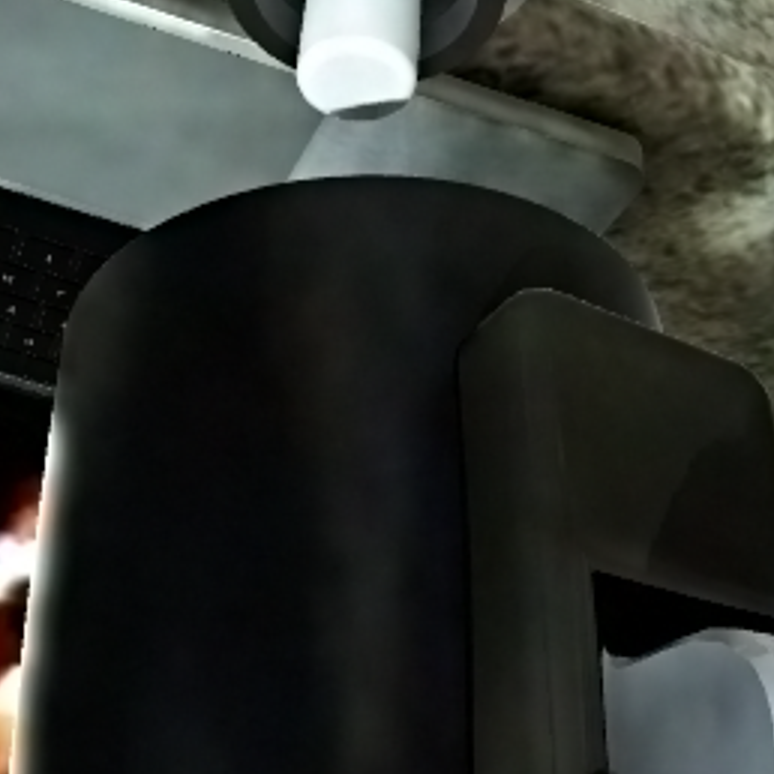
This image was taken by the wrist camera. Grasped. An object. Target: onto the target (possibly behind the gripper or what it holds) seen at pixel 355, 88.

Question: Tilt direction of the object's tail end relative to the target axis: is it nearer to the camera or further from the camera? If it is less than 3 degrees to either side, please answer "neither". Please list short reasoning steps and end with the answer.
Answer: If it were straight, the object would be seen about 60° from end-on
It's seen about 55° from end-on
Its tail end leans 60 - 55 = 5° nearer to the camera, so its leading end points further from the camera
So: Nearer

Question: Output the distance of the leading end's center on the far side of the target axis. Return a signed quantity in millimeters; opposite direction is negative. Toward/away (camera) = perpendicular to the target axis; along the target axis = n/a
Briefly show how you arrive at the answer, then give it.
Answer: Leading end at [362, 378], target at [355, 88]
Gap along the axis ≈ 30.7 mm
Pushed straight on, it lands at [382, 111]
Its miss has a component of 20.1 px further from the camera
Scale that way ≈ 6.72 px/mm
Offset = 20.1 / 6.72 = 3.0 mm
So: 3.0

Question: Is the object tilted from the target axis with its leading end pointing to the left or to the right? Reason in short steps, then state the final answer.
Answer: Leading end at [362, 378]
30 mm back along its center line: [374, 707]
If it were straight, that would be at [336, 716]
The difference has a component of 36.4 px to the right
At about 13.59 px/mm, that's 36.4 / 13.59 = 2.7 mm
Its tail end leans asin(2.7 / 30) = 5° that way, so its leading end points to the left
So: Left

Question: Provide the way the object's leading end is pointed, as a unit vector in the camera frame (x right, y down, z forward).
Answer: [-0.03, -0.65, 0.76]
